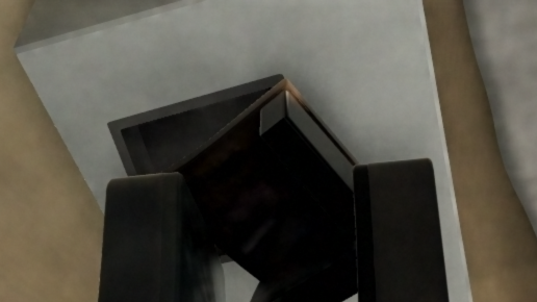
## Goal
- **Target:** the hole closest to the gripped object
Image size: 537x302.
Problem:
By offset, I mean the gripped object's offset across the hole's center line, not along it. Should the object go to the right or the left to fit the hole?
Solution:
It should go to the left.
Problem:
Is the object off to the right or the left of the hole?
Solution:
It's off to the right.
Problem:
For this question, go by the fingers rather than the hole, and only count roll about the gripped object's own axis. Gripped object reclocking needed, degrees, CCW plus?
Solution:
-29.9°
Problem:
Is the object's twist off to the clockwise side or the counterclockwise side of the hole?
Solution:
counterclockwise
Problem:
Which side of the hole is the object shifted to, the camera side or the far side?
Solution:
The camera side, 5 mm.
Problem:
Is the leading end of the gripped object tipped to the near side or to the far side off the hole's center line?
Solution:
far side
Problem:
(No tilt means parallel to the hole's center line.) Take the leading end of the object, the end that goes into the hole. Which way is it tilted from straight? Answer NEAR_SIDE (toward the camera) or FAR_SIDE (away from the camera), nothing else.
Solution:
FAR_SIDE
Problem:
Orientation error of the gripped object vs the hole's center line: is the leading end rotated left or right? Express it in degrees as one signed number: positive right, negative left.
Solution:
1.6
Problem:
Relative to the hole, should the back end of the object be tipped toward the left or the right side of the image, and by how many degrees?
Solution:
Toward the right side, 1.6 degrees
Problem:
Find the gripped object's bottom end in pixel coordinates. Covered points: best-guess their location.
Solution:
(281, 195)
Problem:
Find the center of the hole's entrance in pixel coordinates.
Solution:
(223, 183)
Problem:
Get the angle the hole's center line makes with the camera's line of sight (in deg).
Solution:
39.1
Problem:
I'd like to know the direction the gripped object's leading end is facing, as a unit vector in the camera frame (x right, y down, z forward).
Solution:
[0.05, -0.55, 0.83]
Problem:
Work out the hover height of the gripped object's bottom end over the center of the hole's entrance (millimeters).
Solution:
9
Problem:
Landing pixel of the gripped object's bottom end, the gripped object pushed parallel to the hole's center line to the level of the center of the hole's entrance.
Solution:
(279, 146)
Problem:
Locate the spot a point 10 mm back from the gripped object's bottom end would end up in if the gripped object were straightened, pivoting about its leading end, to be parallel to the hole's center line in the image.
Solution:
(285, 263)
